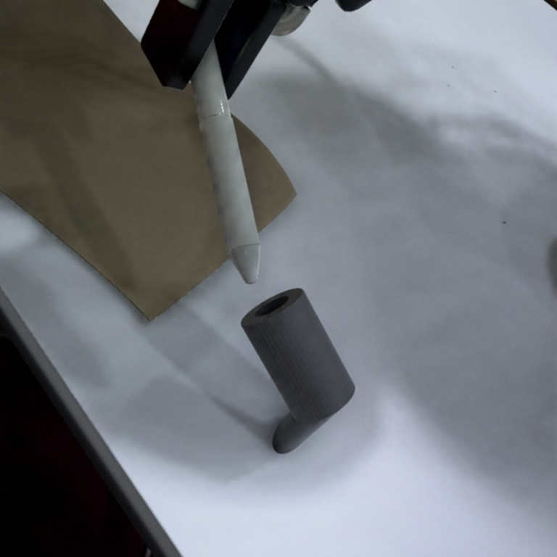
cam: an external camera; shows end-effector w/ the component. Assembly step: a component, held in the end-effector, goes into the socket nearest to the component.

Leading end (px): [251, 283]
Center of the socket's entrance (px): [271, 306]
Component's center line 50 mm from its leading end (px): [217, 127]
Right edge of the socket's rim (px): [288, 296]
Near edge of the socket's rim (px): [274, 310]
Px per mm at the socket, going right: 3.2
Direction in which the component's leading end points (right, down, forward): [0.22, 0.97, -0.08]
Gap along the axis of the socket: 10 mm
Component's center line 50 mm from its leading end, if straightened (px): [167, 133]
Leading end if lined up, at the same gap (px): [256, 279]
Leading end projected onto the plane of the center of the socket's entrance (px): [266, 310]

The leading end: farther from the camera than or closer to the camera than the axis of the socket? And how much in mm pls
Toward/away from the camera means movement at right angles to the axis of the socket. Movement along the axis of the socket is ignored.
Closer, 1 mm

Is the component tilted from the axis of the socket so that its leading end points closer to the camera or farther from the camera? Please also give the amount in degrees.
Closer, 16.6°

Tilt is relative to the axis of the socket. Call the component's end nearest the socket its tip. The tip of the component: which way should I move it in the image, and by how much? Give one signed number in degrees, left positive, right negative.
-16.6°

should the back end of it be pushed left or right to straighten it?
left
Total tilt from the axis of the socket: 23.3°
